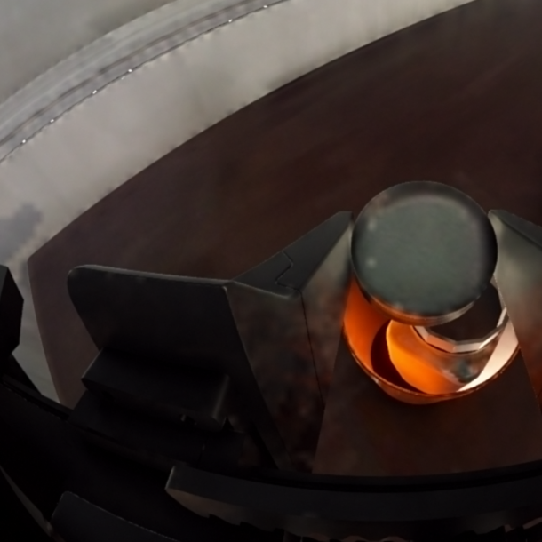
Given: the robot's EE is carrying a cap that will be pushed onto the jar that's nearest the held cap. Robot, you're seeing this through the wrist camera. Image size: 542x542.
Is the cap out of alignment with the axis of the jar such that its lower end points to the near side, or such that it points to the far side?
Far side
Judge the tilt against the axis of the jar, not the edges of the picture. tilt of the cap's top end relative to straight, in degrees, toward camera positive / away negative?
+7.5°
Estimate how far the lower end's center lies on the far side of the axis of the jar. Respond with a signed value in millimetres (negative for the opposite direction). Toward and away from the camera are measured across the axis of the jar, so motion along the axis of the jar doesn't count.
0.5
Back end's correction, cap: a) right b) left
b
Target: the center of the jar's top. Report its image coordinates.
(462, 295)
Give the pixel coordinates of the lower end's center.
(421, 259)
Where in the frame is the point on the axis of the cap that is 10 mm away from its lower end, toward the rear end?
(424, 246)
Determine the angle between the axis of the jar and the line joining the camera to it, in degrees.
26.3
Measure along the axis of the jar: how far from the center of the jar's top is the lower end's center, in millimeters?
16.1 mm
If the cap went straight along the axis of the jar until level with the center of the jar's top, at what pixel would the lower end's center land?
(417, 282)
